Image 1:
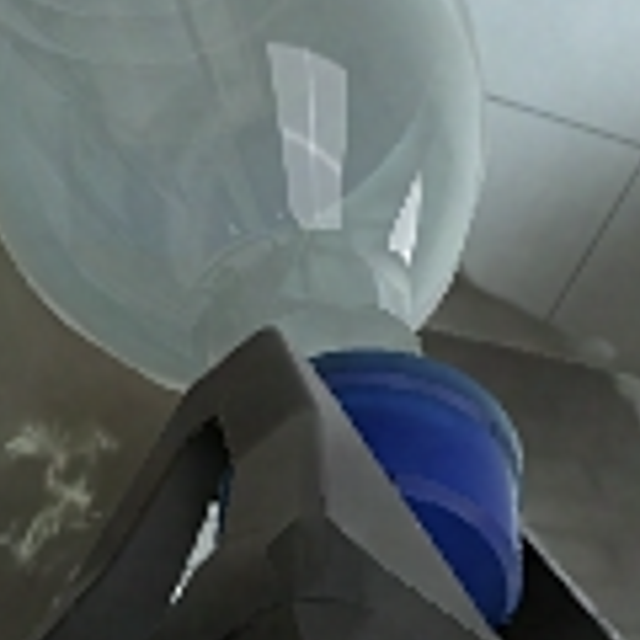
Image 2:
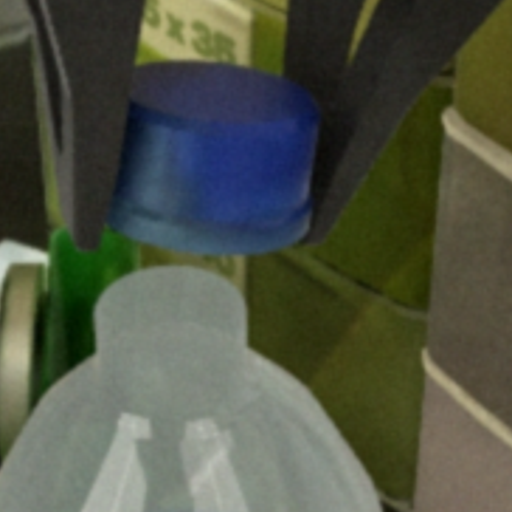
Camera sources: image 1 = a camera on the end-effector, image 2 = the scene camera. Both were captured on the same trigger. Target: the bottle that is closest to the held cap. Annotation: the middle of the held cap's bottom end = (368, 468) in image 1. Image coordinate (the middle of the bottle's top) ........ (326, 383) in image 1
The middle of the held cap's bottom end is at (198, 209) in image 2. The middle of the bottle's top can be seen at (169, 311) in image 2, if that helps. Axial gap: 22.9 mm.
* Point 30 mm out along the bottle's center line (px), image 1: (386, 547)
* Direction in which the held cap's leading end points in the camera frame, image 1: [0.04, -0.65, 0.76]
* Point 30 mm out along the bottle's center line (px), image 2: (163, 164)
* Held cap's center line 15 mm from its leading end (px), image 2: (210, 120)
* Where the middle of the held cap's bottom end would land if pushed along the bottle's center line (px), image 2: (201, 320)
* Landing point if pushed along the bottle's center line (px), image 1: (323, 347)
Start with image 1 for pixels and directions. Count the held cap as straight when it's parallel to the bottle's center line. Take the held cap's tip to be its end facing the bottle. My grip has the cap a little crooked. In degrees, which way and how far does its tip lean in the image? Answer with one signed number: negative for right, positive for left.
-15°
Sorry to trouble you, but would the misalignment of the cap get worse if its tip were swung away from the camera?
Yes
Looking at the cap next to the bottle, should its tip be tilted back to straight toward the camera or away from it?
Its tip should be tilted back toward the camera.
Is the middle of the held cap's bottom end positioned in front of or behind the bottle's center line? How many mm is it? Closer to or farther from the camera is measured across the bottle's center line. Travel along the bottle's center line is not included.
6 mm in front
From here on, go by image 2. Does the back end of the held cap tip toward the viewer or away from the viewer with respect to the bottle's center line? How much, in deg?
13 deg away
